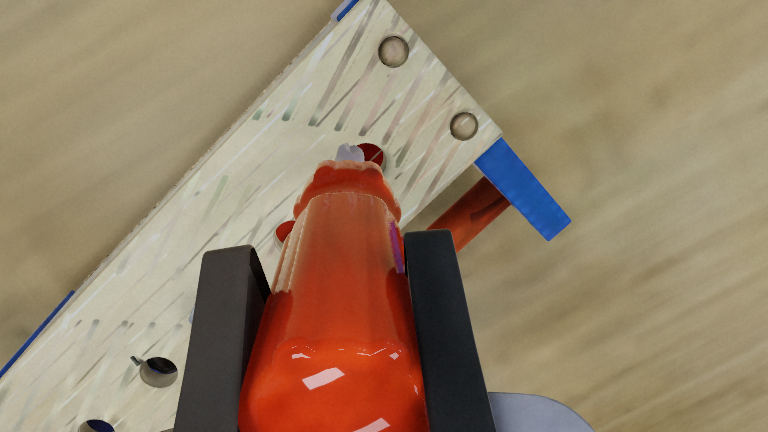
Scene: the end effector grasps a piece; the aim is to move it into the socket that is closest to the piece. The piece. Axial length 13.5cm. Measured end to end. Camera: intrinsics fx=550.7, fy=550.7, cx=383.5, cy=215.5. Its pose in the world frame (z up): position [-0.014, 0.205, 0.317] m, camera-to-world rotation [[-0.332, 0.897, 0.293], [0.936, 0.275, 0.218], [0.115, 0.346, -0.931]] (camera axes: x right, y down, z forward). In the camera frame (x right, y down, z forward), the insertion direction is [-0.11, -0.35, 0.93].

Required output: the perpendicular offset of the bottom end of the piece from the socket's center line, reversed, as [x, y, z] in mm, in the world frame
[5.3, 9.1, 0.0]
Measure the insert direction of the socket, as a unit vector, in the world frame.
[0.00, 0.00, -1.00]
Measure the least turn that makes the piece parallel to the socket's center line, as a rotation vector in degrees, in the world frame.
[-3, -2, 0]
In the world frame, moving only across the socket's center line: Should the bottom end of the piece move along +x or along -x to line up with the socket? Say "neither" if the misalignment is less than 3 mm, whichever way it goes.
+x
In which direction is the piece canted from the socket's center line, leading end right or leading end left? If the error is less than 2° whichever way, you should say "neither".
Right
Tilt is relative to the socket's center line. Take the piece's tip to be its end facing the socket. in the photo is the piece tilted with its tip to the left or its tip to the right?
right
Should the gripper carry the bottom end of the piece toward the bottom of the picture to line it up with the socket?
Yes
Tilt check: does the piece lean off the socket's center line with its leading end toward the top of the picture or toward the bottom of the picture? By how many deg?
1° up
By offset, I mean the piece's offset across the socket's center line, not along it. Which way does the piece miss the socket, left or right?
left
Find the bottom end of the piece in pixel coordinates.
(348, 149)
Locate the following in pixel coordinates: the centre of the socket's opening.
(366, 162)
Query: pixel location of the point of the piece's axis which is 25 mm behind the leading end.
(348, 170)
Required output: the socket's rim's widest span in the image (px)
40
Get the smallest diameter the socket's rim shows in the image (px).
38
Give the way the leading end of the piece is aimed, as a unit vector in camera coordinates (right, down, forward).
[-0.06, -0.36, 0.93]
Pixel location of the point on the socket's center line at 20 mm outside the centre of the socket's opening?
(371, 177)
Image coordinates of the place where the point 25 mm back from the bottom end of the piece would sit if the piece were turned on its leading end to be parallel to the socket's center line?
(353, 169)
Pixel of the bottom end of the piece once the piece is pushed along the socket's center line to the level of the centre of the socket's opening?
(347, 141)
